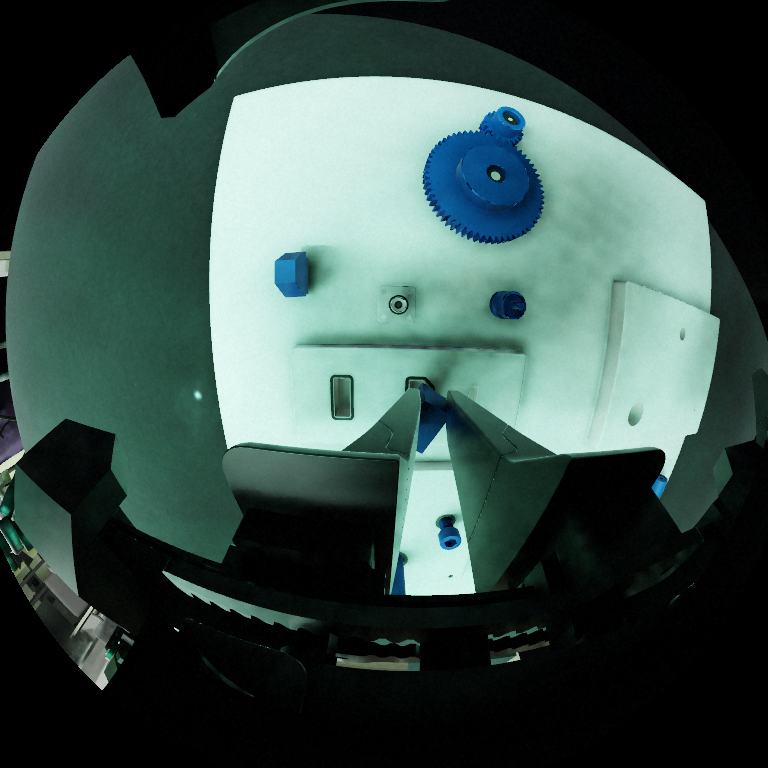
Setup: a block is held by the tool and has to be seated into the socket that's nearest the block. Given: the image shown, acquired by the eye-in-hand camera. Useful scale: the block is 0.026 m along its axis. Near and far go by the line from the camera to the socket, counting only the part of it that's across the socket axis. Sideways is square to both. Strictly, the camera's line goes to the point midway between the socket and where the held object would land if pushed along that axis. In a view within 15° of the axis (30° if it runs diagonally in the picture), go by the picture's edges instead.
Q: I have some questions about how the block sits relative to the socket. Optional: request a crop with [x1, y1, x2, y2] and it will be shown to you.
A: [390, 340, 490, 440]
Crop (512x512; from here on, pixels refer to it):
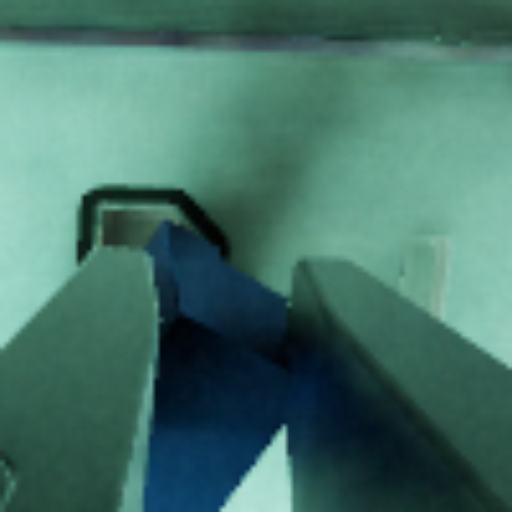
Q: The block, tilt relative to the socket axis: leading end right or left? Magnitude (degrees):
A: Right, 6 deg
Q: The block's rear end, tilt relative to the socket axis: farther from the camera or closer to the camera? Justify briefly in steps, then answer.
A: If it were straight, the block would be seen about 21° from end-on
It's seen about 25° from end-on
Its rear end leans 25 - 21 = 4° farther from the camera, so its leading end points closer to the camera
Final answer: Farther
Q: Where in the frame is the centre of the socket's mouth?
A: (149, 304)
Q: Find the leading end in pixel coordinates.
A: (153, 309)
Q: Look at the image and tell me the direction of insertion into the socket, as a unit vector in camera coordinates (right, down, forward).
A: [-0.01, -0.28, 0.96]
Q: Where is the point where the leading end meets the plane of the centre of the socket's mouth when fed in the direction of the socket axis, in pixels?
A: (149, 299)
